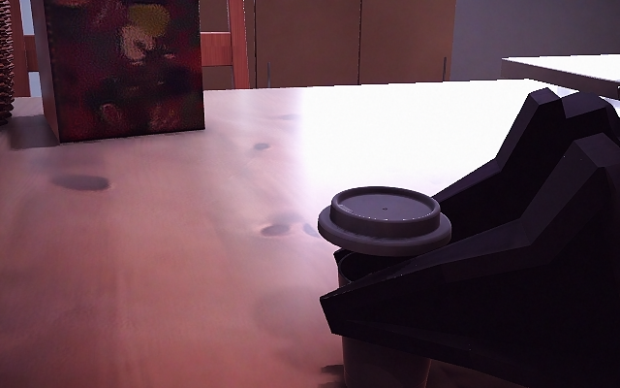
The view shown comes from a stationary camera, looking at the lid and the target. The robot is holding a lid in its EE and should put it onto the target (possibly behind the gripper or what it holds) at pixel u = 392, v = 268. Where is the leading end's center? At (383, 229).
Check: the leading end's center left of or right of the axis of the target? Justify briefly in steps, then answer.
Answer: Leading end at (383, 229), target at (392, 268)
Gap along the axis ≈ 11.6 mm
Pushed straight on, it lands at (381, 268)
Its miss has a component of 11.0 px left
Scale that way ≈ 3.59 px/mm
Offset = 11.0 / 3.59 = 3.1 mm
Answer: Left
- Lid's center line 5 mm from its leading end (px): (384, 212)
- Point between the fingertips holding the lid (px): (331, 295)
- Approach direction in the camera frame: [-0.01, 0.95, 0.32]
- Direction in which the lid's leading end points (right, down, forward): [-0.03, 0.95, 0.32]
